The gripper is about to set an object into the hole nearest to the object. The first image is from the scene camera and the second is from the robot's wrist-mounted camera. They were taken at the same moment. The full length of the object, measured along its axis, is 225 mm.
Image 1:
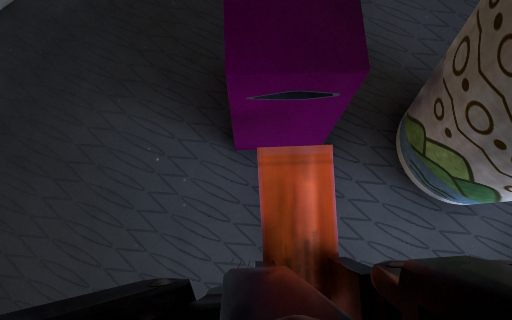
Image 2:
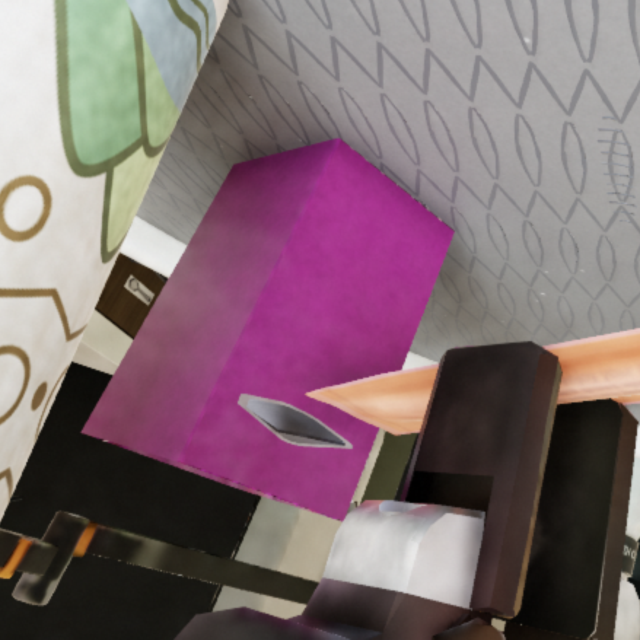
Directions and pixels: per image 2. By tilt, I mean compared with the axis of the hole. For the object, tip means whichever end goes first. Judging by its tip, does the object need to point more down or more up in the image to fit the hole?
up

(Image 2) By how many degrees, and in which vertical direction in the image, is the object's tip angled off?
11° down

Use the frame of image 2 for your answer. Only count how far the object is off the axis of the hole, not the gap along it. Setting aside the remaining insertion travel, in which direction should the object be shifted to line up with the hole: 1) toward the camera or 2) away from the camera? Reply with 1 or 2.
1

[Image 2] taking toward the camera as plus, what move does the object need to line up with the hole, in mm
+1 mm

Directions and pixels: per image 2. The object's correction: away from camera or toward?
Toward the camera.

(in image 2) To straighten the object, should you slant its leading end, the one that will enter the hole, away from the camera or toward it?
away

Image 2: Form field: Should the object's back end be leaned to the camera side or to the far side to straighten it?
The back end should be leaned 2° to the camera side.

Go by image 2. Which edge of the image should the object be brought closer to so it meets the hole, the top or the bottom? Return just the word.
bottom

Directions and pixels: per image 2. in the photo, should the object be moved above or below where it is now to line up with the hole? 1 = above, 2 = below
2
